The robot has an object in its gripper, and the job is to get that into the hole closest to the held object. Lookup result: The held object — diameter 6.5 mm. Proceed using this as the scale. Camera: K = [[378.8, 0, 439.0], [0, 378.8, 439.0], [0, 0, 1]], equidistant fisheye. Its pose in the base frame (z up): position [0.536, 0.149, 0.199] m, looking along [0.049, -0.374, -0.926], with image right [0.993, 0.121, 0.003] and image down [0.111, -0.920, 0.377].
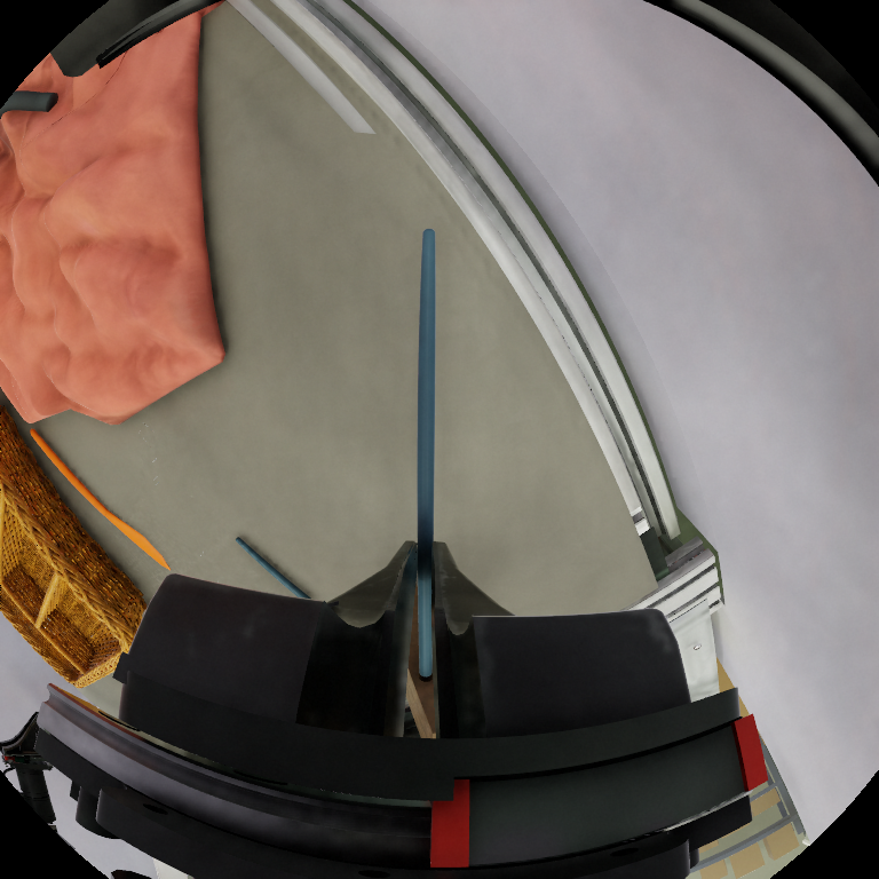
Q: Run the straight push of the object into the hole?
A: Yes. It's lined up and straight, so slide it straight in.
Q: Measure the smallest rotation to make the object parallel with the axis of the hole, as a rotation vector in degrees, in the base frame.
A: [1, 0, -1]
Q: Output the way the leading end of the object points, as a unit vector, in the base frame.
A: [0.10, -0.99, 0.03]
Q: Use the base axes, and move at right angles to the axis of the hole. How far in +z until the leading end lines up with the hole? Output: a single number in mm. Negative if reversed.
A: 0
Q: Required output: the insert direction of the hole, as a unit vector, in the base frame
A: [0.09, -1.00, 0.00]
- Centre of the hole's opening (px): [426, 675]
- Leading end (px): [425, 672]
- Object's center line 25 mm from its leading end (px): [425, 644]
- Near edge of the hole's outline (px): [425, 682]
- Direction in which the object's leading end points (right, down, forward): [-0.02, 0.94, 0.35]
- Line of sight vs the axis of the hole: 32 deg
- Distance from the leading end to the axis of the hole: 0 mm
